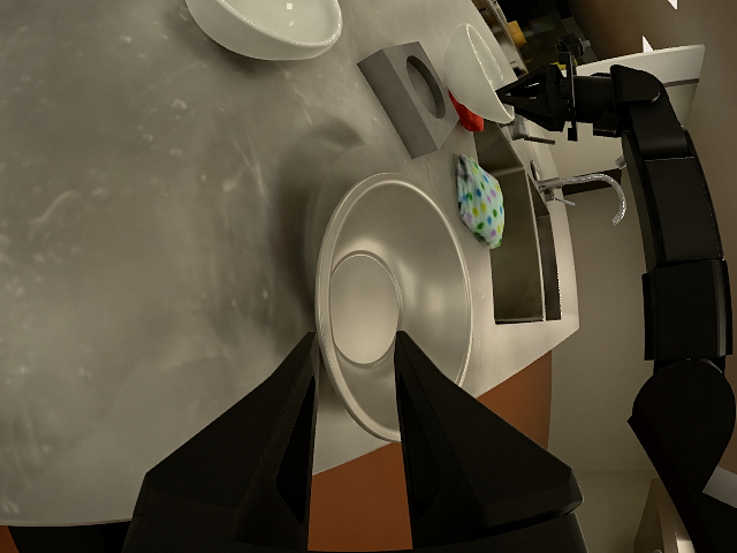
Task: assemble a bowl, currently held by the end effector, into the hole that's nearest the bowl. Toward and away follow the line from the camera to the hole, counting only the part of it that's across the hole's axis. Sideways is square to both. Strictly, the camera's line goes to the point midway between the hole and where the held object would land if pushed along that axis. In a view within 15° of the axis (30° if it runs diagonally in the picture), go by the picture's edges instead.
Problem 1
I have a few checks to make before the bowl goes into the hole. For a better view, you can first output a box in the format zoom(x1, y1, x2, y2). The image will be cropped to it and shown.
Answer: zoom(350, 0, 520, 170)
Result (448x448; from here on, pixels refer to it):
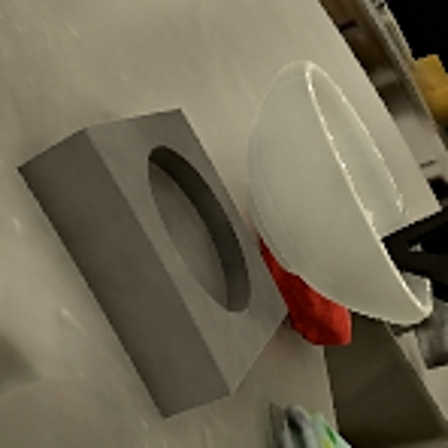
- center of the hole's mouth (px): [202, 227]
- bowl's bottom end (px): [272, 225]
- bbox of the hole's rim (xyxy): [147, 146, 250, 312]
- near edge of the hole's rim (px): [171, 240]
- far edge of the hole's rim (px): [228, 218]
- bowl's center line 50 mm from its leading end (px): [374, 185]
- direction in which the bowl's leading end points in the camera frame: [-0.74, 0.12, 0.66]
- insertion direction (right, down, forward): [-0.76, 0.12, 0.64]
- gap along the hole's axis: 24.6 mm
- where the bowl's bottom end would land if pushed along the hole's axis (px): [224, 245]
